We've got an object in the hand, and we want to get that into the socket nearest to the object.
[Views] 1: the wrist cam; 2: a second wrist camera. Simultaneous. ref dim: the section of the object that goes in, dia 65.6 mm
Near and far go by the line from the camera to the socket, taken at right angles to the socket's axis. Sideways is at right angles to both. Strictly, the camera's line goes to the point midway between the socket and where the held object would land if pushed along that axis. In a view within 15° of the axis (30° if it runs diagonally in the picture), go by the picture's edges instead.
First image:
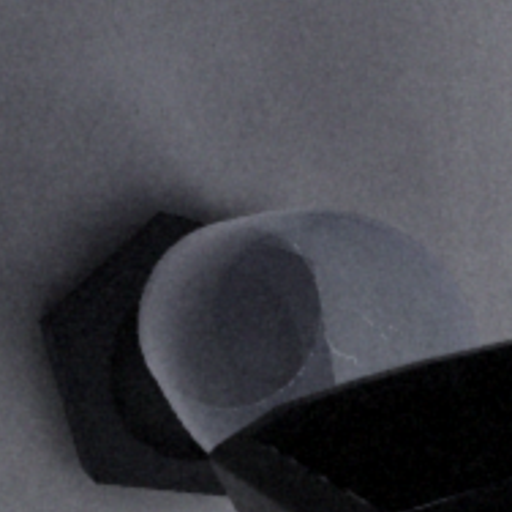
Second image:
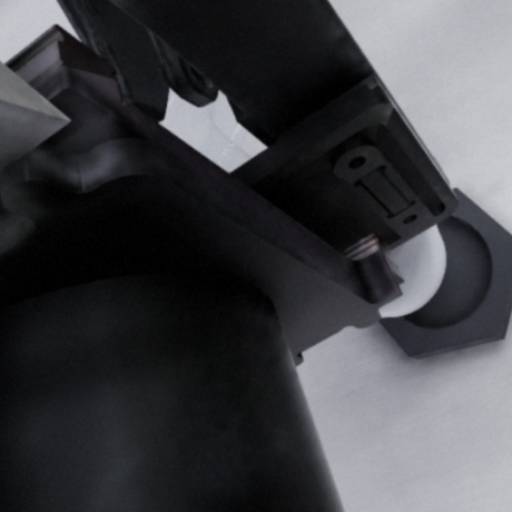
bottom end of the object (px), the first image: [237, 318]
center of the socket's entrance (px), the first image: [211, 365]
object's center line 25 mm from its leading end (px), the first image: [272, 332]
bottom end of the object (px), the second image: [392, 261]
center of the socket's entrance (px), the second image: [433, 269]
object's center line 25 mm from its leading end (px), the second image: [376, 251]
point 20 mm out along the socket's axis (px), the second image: [422, 261]
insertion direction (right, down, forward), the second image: [0.47, 0.33, 0.82]
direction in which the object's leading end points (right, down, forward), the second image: [0.46, 0.33, 0.82]
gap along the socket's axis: 16.3 mm
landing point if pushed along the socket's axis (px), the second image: [402, 268]
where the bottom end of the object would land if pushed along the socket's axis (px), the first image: [216, 310]
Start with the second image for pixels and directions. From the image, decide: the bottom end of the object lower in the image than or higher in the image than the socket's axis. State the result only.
higher
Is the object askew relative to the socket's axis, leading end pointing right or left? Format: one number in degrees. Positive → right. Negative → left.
0
